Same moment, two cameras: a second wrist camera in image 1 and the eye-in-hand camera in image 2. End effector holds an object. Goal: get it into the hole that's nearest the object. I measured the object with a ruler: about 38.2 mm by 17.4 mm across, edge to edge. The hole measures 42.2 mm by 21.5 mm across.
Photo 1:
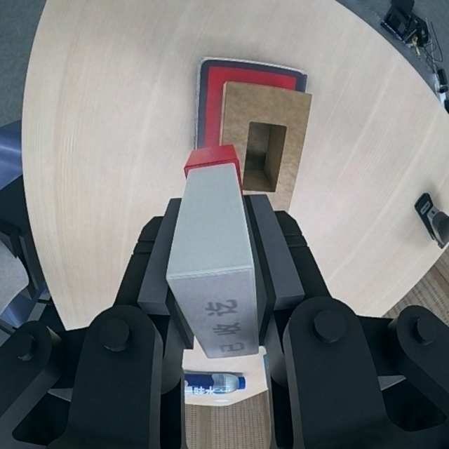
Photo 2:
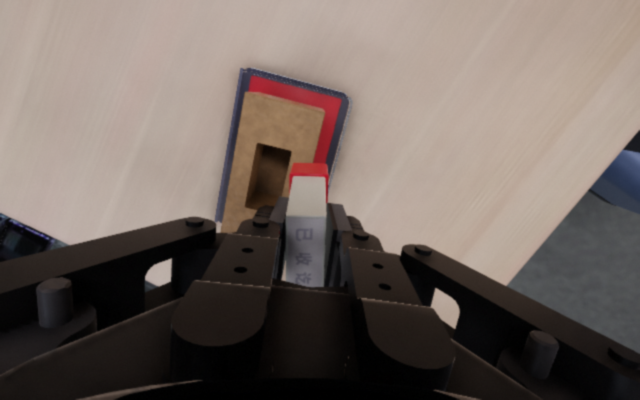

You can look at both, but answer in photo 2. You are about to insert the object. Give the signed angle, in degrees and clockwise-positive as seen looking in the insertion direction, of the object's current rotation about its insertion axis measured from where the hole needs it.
-12°
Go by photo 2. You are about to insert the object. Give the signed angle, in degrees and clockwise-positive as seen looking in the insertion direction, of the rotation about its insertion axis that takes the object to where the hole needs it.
+12°
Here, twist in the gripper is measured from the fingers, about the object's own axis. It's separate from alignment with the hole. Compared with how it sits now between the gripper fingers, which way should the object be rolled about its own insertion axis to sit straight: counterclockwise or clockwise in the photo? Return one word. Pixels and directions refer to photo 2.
clockwise
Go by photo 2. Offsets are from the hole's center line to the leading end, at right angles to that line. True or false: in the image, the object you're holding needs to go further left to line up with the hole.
True
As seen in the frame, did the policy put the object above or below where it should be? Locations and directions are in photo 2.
Below
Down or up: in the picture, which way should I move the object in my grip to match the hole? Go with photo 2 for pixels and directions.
up
